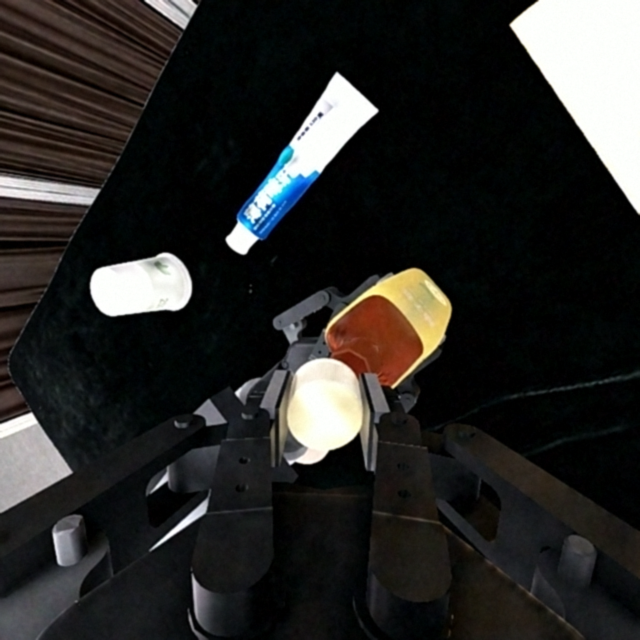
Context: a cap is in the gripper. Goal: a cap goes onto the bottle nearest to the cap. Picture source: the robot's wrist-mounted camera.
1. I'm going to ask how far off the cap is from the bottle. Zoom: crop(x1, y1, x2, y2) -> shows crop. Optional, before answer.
crop(280, 280, 440, 440)
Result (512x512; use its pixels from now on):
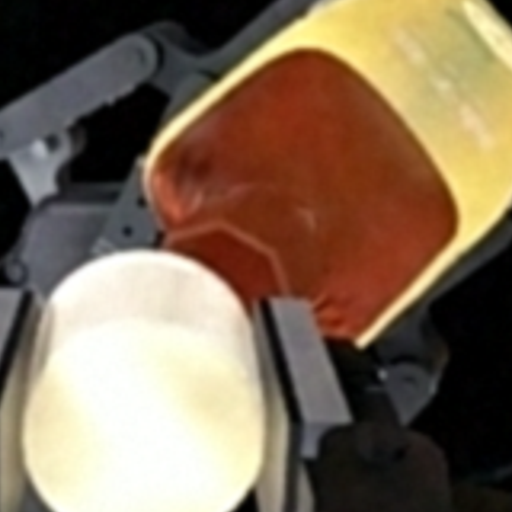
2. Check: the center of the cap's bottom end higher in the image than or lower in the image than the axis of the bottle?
Lower
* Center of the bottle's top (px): (218, 296)
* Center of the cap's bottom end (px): (146, 352)
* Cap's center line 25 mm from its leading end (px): (144, 439)
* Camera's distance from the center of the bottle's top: 18.0 cm
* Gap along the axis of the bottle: 18.9 mm
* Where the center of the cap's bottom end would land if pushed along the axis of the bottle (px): (192, 306)
